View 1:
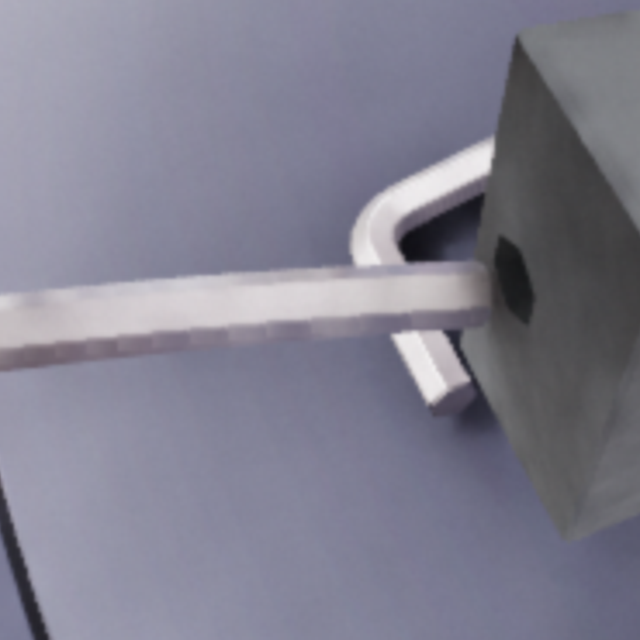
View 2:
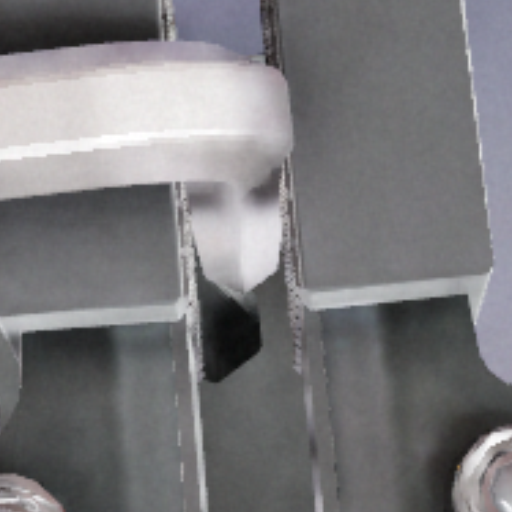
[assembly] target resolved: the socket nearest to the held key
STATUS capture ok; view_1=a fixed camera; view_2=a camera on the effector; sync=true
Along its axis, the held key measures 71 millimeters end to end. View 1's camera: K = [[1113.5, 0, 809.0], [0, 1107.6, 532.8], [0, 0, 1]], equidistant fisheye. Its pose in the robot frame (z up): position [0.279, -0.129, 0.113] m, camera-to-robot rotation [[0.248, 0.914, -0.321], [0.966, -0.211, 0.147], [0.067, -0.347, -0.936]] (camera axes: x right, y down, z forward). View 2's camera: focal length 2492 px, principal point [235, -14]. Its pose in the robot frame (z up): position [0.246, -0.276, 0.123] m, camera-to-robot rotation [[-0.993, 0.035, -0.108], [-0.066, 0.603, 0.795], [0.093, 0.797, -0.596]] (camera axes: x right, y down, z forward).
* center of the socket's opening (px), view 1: [513, 280]
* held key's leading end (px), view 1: [484, 293]
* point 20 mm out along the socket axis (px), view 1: [258, 363]
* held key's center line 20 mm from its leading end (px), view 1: [231, 310]
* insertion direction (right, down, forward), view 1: [0.79, -0.36, 0.50]
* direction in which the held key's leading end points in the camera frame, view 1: [0.81, -0.13, 0.57]
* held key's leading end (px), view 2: [238, 252]
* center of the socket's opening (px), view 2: [210, 328]
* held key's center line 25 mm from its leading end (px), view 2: [236, 214]
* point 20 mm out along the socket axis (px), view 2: [134, 265]
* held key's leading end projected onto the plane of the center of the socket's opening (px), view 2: [241, 254]
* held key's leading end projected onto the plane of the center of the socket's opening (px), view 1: [493, 291]
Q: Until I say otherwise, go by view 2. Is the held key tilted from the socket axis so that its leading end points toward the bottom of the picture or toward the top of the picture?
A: up
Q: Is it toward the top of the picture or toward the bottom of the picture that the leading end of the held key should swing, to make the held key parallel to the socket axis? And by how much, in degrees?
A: down, 8°
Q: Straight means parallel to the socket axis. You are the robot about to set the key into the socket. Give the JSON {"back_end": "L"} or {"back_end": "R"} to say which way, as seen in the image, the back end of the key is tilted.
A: {"back_end": "R"}
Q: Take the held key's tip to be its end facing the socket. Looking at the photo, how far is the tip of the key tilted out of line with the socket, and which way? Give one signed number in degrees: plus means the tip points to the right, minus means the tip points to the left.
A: -11°
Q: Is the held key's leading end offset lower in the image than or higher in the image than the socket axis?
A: higher
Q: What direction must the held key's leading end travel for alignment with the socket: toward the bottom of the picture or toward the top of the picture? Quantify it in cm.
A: down, 0.47 cm
